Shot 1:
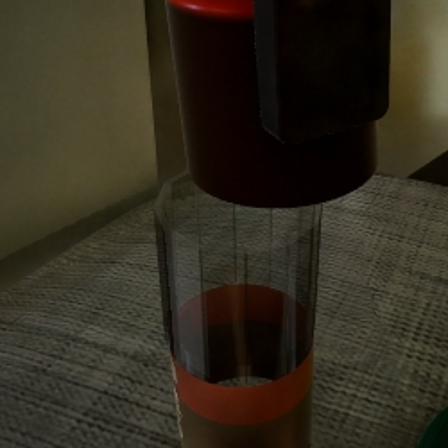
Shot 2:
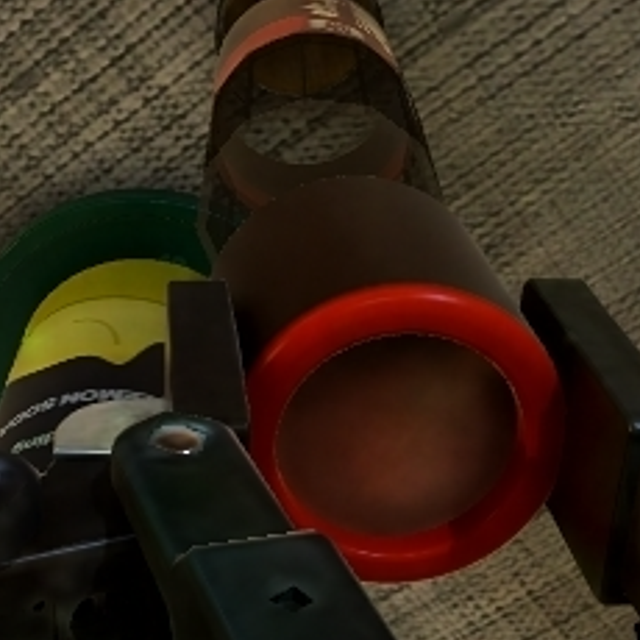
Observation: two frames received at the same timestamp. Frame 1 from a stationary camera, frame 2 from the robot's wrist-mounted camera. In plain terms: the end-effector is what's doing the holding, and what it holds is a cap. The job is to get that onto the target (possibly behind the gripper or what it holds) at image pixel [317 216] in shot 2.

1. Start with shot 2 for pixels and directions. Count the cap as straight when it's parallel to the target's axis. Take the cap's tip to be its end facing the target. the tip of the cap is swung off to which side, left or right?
left
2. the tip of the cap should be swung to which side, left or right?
right
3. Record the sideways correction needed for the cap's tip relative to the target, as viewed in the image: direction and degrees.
Right, 5.4°
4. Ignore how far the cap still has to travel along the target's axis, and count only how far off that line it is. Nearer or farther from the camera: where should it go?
nearer
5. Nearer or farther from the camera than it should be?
farther
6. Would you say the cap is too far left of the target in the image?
No
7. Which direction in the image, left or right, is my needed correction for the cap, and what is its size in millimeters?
Left, 2.8 mm
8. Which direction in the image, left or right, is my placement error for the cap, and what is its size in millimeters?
Right, 2.8 mm
